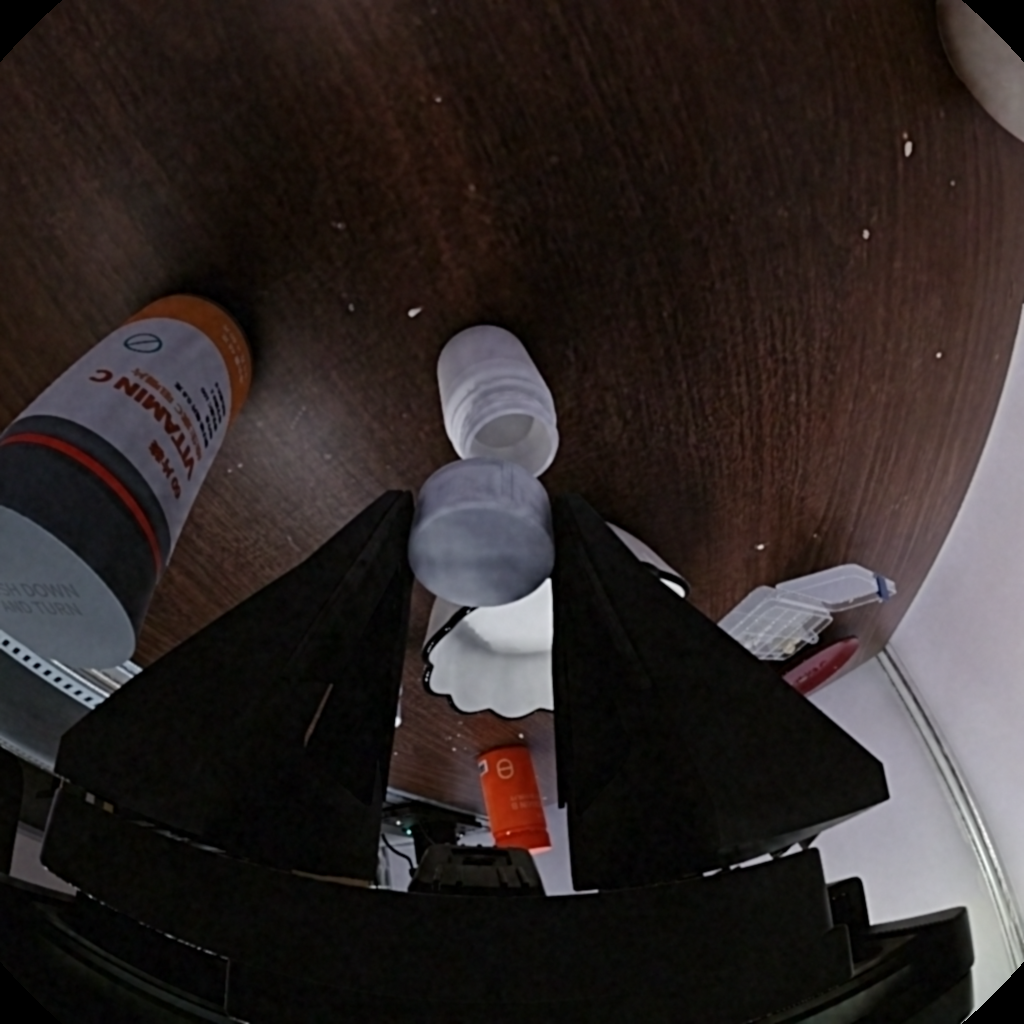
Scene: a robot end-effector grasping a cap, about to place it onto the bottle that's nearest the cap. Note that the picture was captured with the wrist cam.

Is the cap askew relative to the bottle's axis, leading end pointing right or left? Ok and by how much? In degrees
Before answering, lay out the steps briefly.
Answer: Leading end at (483, 513)
10 mm back along its center line: (481, 544)
If it were straight, that would be at (490, 546)
The difference has a component of 8.0 px left
At about 4.91 px/mm, that's 8.0 / 4.91 = 1.6 mm
Its rear end leans asin(1.6 / 10) = 9° that way, so its leading end points right
Answer: 9 degrees right
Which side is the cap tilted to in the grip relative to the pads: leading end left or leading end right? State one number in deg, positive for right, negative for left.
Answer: 0
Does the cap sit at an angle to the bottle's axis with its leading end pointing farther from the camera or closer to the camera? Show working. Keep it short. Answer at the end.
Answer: Leading end at (483, 513)
10 mm back along its center line: (481, 544)
If it were straight, that would be at (490, 546)
The difference has a component of 3.4 px closer to the camera
At about 3.4 px/mm, that's 3.4 / 3.4 = 1.0 mm
Its rear end leans asin(1.0 / 10) = 6° that way, so its leading end points farther from the camera
Answer: farther
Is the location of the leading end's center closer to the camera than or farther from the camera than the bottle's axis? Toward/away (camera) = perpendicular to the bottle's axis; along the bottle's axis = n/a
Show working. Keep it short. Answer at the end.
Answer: Leading end at (483, 513), bottle at (511, 450)
Gap along the axis ≈ 24.4 mm
Pushed straight on, it lands at (469, 451)
Its miss has a component of 10.7 px closer to the camera
Scale that way ≈ 3.12 px/mm
Offset = 10.7 / 3.12 = 3.4 mm
Answer: closer
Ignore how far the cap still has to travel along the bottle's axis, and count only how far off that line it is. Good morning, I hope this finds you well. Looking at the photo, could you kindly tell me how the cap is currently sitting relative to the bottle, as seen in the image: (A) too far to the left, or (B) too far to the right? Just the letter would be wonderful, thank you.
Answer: A
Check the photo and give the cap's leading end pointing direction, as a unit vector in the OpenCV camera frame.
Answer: [-0.01, -0.62, 0.78]
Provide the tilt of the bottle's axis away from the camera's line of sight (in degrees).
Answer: 36
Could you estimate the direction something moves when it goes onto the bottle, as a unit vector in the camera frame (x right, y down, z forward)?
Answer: [-0.19, -0.66, 0.73]
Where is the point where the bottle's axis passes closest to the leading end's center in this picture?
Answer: (533, 511)
